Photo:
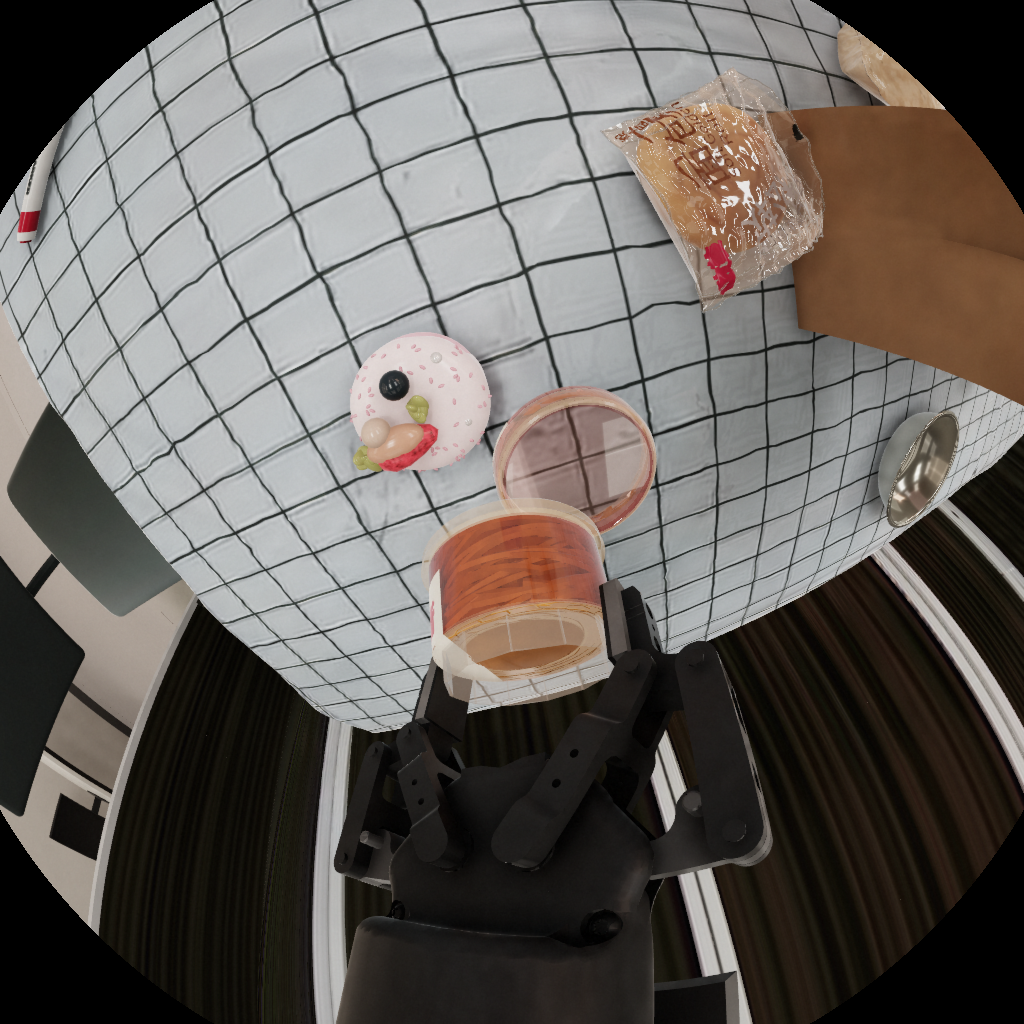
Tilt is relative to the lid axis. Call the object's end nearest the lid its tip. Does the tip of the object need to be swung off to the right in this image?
No.
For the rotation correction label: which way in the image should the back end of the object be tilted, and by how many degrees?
Right, 2°
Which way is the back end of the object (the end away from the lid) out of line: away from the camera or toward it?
Away from the camera
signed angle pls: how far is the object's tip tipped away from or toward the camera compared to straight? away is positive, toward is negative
-11°
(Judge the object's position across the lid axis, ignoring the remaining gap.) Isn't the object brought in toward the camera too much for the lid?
No
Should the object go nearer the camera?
Yes
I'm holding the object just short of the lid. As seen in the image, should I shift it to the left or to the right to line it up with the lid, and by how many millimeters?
To the right, 40.5 mm
